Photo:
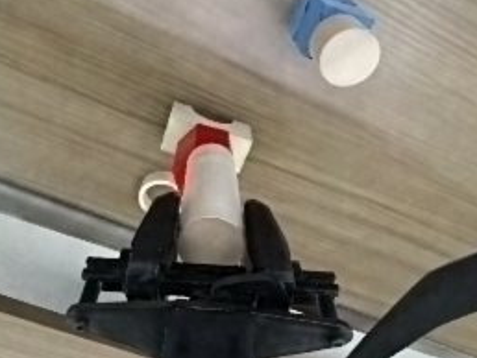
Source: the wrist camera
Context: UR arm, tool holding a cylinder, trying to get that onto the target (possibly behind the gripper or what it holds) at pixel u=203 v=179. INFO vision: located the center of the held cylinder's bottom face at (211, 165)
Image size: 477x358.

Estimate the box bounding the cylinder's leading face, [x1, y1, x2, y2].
[187, 143, 235, 186]
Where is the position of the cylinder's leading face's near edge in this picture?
(212, 142)
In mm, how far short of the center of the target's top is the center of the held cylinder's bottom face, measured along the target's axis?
5 mm
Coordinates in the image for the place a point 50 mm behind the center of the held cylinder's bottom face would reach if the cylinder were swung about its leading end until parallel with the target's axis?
(209, 215)
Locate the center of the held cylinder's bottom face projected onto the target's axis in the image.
(202, 183)
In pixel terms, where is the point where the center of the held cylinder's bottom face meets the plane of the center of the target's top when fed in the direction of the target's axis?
(211, 161)
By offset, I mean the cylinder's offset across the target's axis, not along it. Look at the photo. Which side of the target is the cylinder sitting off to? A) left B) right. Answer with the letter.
B
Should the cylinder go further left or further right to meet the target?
left
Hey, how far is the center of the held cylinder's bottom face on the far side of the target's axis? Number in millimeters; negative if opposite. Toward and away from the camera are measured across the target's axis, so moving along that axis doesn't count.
-14
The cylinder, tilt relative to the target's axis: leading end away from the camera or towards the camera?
away
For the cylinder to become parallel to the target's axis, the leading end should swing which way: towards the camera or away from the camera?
towards
